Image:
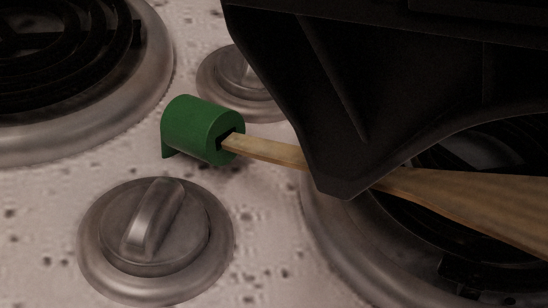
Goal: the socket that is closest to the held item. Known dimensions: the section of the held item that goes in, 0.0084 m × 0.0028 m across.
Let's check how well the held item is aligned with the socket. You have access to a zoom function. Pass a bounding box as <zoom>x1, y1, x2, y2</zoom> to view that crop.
<zoom>200, 90, 300, 190</zoom>
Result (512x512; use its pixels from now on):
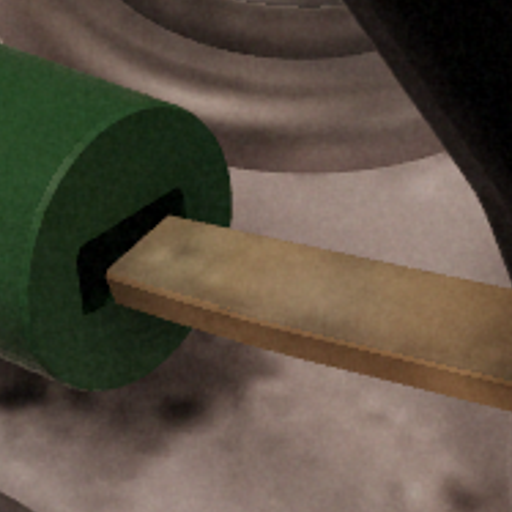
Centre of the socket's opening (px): [133, 250]
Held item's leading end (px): [143, 257]
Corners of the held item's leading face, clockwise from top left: [102, 273], [171, 212], [183, 242], [115, 304]
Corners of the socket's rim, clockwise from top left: [75, 249], [182, 183], [189, 250], [83, 318]
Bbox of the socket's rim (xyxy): [75, 183, 189, 318]
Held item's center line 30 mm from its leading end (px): [463, 334]
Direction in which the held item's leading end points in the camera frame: [-0.75, -0.18, 0.64]
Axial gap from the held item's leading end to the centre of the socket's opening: 1.4 mm
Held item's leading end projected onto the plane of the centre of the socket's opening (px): [129, 252]

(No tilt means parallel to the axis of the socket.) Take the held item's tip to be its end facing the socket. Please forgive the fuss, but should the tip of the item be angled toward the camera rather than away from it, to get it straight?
Yes

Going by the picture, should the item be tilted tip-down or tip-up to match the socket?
tip-up

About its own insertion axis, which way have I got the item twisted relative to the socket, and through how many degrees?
Counterclockwise, through 10 degrees.

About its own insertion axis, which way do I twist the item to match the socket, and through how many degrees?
Clockwise, through 10 degrees.
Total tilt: 8 degrees
